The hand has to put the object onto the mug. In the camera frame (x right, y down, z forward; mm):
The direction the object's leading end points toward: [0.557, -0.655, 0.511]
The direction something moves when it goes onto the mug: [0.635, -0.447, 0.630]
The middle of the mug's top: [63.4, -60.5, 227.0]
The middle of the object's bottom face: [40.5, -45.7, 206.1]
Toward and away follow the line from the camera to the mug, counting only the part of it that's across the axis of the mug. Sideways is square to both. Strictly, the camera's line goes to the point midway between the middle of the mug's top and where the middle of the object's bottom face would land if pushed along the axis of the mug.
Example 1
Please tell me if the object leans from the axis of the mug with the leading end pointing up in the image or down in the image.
up
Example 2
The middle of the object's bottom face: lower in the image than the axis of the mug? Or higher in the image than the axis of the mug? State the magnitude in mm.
higher, 1.0 mm
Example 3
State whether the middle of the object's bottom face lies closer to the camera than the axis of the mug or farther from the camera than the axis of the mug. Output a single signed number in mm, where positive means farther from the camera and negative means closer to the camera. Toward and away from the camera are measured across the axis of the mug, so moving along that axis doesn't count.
+1.1
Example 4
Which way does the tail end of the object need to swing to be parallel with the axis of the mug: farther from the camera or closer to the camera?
closer
